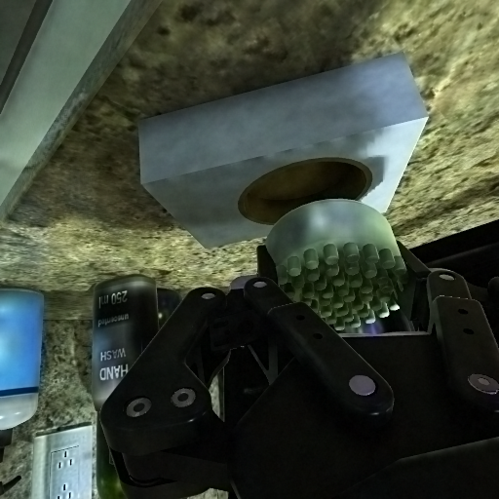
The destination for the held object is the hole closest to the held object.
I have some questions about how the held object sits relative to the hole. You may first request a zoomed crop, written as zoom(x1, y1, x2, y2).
zoom(170, 80, 430, 340)
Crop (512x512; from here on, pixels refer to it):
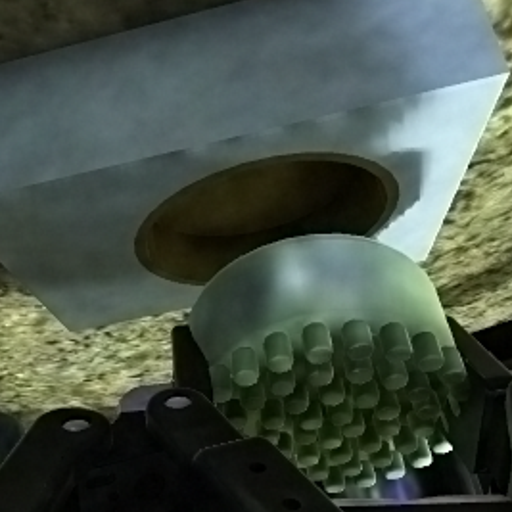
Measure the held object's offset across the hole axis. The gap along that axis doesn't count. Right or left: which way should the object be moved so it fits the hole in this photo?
left
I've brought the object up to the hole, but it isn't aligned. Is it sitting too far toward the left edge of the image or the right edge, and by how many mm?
The right edge, 5.4 mm
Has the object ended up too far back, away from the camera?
Yes
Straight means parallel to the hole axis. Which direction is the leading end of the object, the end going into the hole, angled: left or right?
right
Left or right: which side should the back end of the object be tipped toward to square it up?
Right
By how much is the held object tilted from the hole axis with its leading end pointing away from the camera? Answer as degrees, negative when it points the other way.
20
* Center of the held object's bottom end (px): [305, 314]
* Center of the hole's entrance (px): [264, 230]
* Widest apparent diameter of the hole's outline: 247 px
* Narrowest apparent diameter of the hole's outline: 109 px
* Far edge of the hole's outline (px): [276, 275]
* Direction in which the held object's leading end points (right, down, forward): [-0.01, -0.78, 0.63]
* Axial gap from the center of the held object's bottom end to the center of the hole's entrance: 22.8 mm
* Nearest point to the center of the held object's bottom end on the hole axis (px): [282, 312]
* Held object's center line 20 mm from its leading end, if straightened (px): [323, 390]
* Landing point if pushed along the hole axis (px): [287, 235]
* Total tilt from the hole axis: 20°
